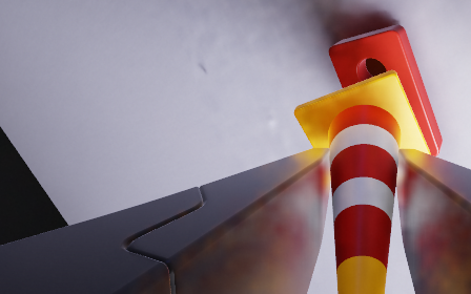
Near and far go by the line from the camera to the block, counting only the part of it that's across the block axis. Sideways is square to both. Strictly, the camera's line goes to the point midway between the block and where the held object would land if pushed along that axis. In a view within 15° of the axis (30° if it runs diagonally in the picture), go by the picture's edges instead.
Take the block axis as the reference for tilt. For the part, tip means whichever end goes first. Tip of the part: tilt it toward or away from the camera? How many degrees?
Toward, 11.9°
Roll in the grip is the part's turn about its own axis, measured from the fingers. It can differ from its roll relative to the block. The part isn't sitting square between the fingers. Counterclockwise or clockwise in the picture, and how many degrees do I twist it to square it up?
Clockwise, 23.9°
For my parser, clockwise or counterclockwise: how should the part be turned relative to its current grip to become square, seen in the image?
clockwise
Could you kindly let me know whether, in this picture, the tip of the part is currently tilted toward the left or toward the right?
The tip is tilted toward the left.
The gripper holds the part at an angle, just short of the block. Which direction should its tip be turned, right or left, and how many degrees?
Right, 19.3 degrees
